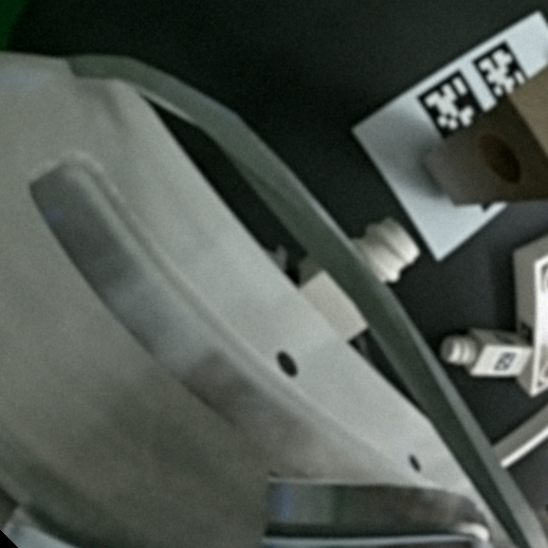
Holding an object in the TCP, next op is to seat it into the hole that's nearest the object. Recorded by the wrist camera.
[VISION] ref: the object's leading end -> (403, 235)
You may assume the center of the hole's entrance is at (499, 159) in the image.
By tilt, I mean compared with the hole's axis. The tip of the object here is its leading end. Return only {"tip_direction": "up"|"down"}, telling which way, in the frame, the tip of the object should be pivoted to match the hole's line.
{"tip_direction": "down"}
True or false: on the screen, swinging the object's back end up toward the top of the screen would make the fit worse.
False
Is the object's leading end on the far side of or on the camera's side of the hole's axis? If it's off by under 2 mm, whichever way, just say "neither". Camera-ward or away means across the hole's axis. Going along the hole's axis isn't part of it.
Far side
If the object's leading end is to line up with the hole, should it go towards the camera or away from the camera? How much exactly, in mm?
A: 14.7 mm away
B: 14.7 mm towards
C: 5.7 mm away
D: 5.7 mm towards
D
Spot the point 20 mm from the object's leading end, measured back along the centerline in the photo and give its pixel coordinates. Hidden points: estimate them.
(366, 265)
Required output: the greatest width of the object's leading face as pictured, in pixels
47
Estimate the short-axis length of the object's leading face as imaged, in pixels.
6
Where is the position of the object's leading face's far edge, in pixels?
(401, 237)
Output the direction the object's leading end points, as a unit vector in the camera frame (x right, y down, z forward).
[0.78, -0.62, -0.01]
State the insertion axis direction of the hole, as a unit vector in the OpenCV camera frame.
[0.81, -0.59, -0.04]
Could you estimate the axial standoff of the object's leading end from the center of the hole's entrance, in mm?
54.2
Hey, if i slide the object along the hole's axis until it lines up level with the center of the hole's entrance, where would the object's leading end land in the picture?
(495, 163)
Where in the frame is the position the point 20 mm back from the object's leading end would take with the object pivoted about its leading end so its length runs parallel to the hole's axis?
(364, 263)
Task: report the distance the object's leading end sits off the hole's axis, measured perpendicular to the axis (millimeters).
5.7
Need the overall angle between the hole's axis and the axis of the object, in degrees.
3
